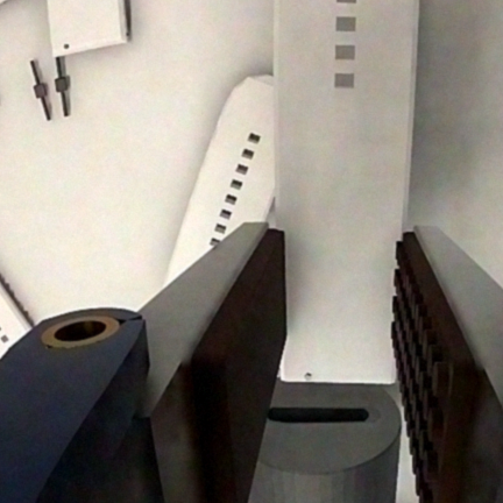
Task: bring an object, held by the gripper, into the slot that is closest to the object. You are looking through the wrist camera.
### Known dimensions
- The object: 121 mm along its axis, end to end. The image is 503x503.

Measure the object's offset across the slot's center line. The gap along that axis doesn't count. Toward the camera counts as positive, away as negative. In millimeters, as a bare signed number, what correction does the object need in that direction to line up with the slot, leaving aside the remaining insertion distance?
-9.9

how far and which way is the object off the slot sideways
4.3 mm right

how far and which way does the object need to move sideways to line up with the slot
4.3 mm left
